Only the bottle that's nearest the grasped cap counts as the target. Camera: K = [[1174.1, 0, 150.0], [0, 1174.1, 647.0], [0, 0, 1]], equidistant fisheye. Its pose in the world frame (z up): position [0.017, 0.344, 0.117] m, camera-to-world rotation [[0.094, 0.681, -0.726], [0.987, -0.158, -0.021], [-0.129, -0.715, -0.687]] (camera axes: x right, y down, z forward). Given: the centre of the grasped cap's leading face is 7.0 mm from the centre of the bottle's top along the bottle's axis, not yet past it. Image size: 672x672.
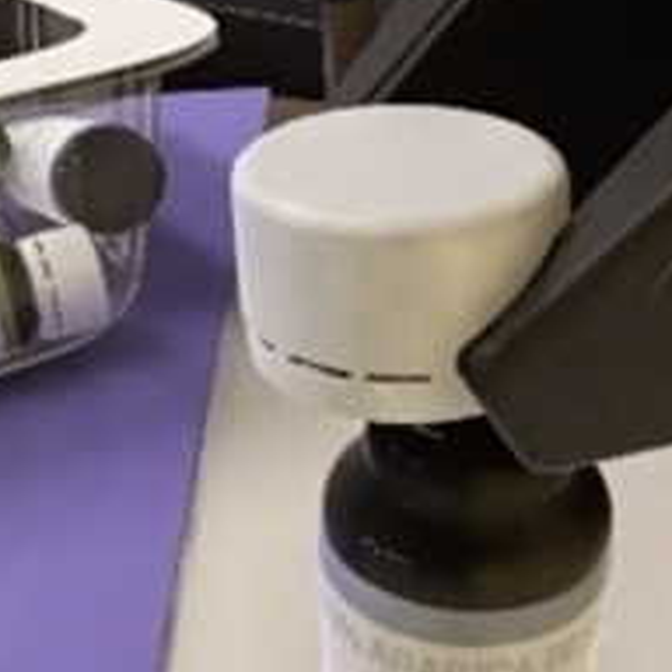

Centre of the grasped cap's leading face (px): (403, 339)
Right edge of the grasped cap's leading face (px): (559, 344)
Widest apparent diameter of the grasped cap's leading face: 308 px
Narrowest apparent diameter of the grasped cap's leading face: 157 px
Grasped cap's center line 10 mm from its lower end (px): (400, 205)
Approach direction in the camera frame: [0.13, 0.72, 0.69]
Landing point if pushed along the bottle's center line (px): (404, 424)
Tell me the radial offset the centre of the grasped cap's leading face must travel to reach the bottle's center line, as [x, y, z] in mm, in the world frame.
[-2.3, 5.9, 0.0]
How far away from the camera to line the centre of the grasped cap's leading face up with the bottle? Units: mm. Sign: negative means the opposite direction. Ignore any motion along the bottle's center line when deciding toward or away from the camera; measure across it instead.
4
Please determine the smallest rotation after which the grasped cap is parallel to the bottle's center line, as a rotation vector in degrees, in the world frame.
[-1, -1, 0]
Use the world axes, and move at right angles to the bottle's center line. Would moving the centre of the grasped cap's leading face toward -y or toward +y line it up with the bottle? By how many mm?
6 mm +y
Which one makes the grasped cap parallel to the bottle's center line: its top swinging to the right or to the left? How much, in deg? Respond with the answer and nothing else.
0°
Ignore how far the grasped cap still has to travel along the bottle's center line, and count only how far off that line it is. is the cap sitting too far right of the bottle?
no
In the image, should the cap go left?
No
